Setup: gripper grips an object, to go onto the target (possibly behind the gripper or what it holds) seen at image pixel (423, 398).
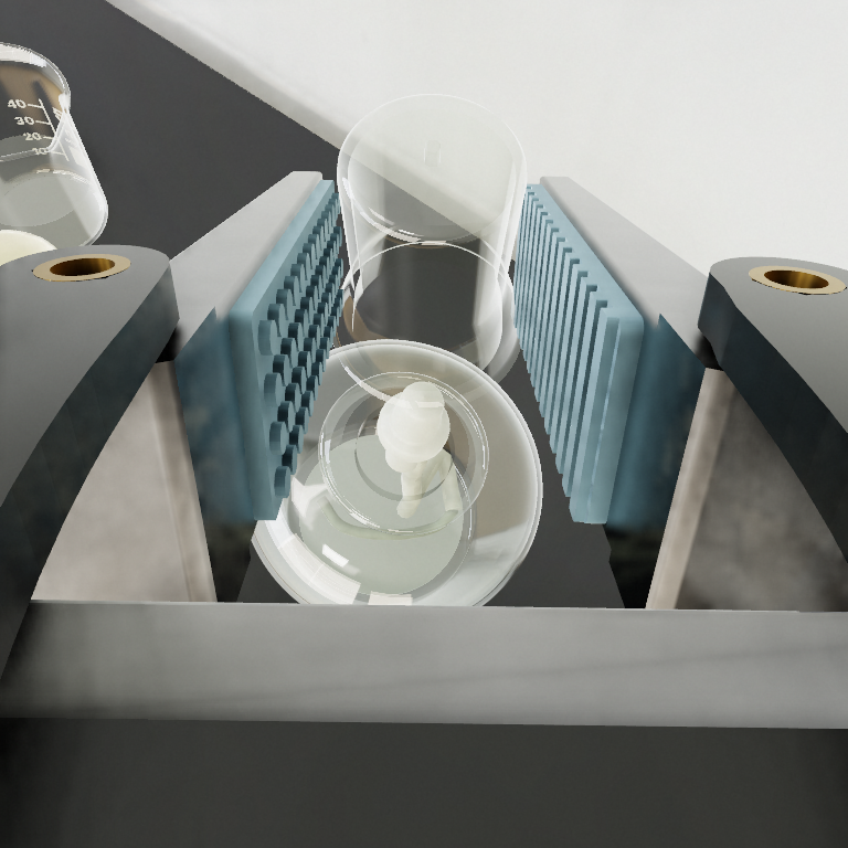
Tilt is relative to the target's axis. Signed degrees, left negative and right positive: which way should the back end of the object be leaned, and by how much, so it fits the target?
+7°
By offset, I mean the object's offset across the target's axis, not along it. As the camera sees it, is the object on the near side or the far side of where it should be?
the near side
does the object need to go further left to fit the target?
no
